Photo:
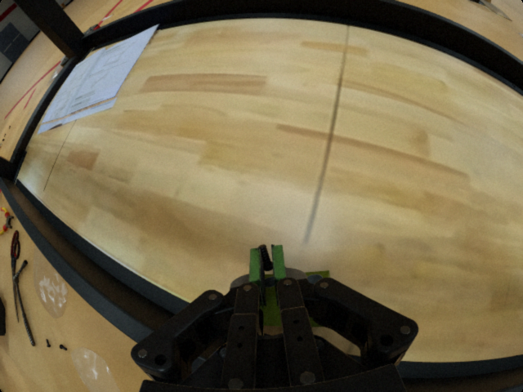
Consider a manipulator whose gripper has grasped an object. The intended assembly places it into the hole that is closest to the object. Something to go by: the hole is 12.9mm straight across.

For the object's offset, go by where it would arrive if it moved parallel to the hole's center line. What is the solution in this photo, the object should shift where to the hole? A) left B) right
A
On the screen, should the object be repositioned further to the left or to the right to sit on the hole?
It should be repositioned further to the left.
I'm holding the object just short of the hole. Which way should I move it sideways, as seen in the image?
Left.
